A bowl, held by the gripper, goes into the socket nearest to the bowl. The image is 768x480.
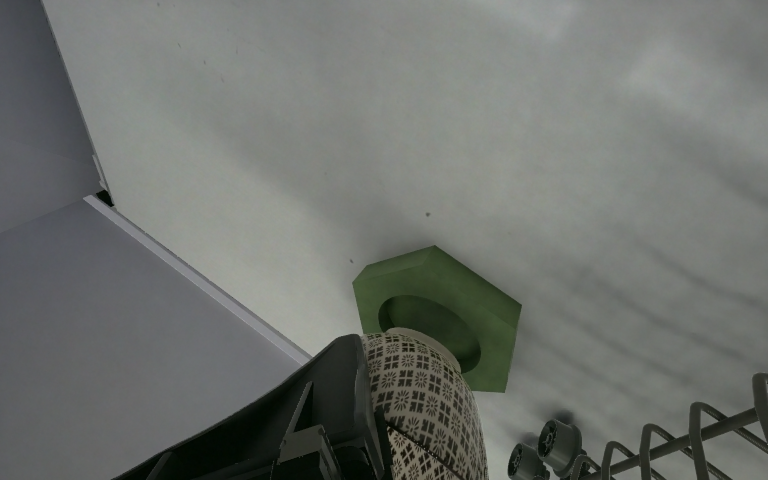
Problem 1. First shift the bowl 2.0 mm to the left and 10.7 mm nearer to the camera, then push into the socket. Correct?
No. That move goes the wrong way. Swing the bowl's rear end 6° nearer to the camera, pivoting on its leading end. Move the bowl 2.0 mm to the left and 10.7 mm further from the camera. Then guide it straight in.
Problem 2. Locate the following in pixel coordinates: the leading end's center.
[420, 353]
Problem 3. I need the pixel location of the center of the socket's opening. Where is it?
[425, 336]
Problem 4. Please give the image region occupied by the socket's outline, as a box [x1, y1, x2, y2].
[378, 295, 480, 374]
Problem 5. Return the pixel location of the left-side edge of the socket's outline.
[378, 310]
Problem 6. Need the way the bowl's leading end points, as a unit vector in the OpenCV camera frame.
[0.47, -0.62, 0.63]
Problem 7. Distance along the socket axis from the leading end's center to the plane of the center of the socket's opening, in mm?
20.8 mm
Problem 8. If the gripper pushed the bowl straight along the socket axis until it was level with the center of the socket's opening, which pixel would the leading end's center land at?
[432, 330]
